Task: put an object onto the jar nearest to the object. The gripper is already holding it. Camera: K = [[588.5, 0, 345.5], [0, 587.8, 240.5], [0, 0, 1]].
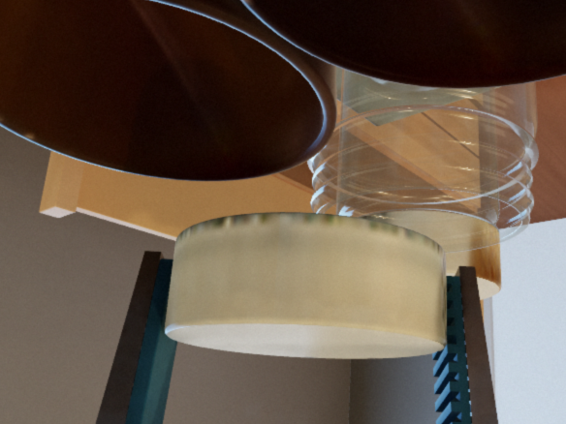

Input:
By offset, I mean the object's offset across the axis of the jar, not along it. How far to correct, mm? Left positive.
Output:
-26 mm

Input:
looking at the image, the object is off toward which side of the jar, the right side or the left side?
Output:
the left side

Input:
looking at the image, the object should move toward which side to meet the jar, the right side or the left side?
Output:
the right side

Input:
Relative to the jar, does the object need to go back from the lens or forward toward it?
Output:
Back from the lens, 16 mm.

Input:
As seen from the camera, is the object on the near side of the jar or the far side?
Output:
near

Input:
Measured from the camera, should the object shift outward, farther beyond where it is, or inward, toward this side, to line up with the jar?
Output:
Outward
